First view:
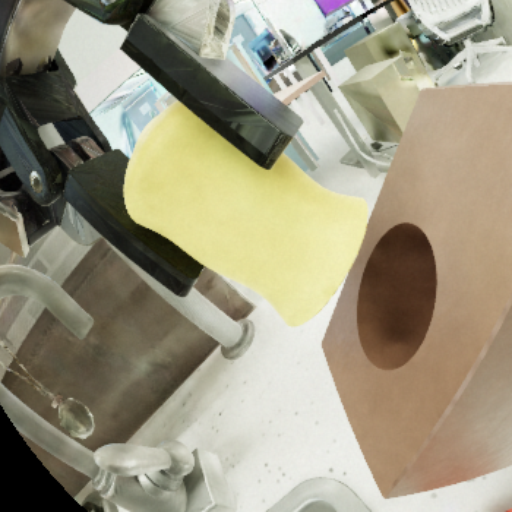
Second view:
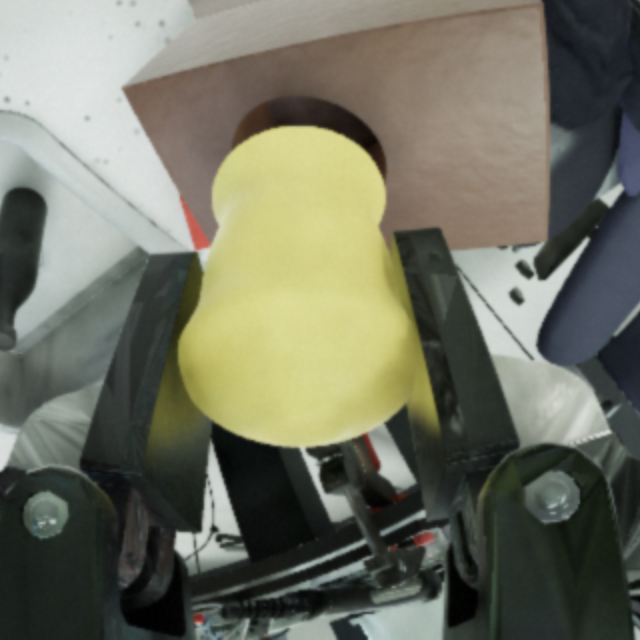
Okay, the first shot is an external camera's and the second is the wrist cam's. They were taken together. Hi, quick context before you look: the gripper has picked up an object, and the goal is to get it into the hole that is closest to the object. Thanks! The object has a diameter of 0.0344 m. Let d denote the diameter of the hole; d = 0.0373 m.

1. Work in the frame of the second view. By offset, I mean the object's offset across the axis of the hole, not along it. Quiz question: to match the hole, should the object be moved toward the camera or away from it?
Away from it

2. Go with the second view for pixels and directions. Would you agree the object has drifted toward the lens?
Yes

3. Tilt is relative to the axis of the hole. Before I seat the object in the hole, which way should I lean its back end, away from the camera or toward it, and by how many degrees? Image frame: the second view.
Away from the camera, by 12.4 degrees.

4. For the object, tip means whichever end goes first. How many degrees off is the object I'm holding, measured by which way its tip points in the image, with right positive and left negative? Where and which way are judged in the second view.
-10.7°

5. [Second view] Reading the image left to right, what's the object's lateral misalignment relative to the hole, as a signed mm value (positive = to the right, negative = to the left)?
+1.0 mm

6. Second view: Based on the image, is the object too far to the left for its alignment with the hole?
No
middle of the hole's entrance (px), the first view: [389, 295]
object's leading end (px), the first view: [323, 260]
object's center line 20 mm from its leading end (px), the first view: [249, 212]
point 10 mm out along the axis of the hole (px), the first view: [352, 288]
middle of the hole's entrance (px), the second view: [307, 165]
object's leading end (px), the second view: [298, 203]
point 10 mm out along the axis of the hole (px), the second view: [297, 193]
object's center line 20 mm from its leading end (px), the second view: [299, 272]
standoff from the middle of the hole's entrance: 17.6 mm
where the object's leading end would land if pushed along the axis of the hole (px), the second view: [316, 150]
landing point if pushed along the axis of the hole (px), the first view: [389, 275]

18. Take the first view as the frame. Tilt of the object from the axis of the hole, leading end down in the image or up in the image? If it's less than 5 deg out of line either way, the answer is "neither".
down

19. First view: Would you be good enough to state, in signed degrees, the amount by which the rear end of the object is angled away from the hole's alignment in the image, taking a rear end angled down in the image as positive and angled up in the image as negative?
-16.1°
